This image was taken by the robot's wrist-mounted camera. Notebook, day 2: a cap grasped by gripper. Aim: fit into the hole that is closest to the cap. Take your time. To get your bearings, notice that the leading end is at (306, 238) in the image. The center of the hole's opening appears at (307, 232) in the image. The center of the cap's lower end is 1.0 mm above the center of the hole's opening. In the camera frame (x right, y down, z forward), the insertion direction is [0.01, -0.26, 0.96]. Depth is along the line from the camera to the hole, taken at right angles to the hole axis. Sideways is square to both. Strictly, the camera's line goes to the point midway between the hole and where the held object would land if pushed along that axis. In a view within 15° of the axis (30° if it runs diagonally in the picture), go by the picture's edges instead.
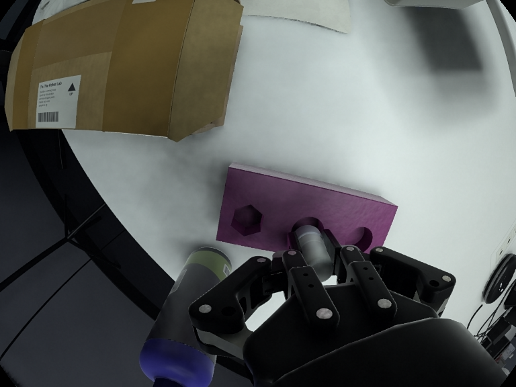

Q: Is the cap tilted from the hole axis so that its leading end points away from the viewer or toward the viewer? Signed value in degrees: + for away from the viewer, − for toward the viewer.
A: +2.8

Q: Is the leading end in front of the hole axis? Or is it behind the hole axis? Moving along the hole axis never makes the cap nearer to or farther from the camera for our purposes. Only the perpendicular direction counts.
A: Behind

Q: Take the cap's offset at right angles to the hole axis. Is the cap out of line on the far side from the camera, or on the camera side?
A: On the far side from the camera, 4.2 mm.
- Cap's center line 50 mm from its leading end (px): (319, 271)
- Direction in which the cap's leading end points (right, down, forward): [0.03, -0.22, 0.97]
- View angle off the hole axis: 28.8°
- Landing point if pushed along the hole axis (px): (306, 238)
